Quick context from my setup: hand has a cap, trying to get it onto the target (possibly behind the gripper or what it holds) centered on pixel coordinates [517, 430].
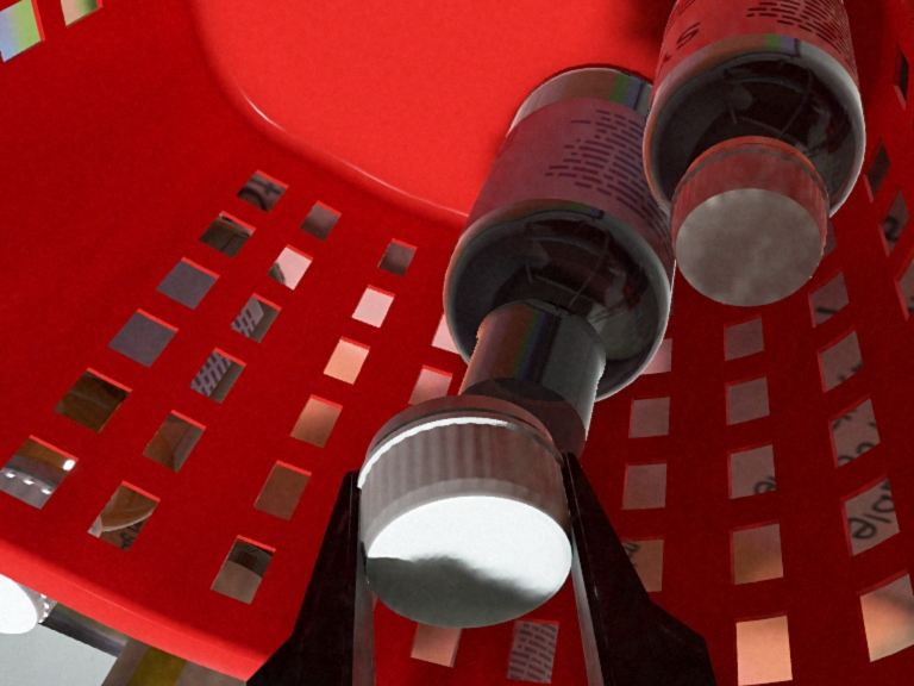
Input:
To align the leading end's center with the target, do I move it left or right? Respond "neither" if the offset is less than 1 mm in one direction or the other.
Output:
right
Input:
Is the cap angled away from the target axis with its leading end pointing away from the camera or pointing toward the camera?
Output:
away
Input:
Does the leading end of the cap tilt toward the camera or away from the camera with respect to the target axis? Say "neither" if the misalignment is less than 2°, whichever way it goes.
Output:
away
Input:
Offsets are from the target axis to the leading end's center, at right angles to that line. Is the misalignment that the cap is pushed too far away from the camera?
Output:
No
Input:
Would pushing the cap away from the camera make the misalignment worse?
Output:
No
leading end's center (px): (460, 465)
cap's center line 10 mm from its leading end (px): (465, 516)
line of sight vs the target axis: 46°
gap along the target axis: 1.22 cm
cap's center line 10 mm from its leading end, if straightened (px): (443, 516)
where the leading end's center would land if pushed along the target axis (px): (479, 409)
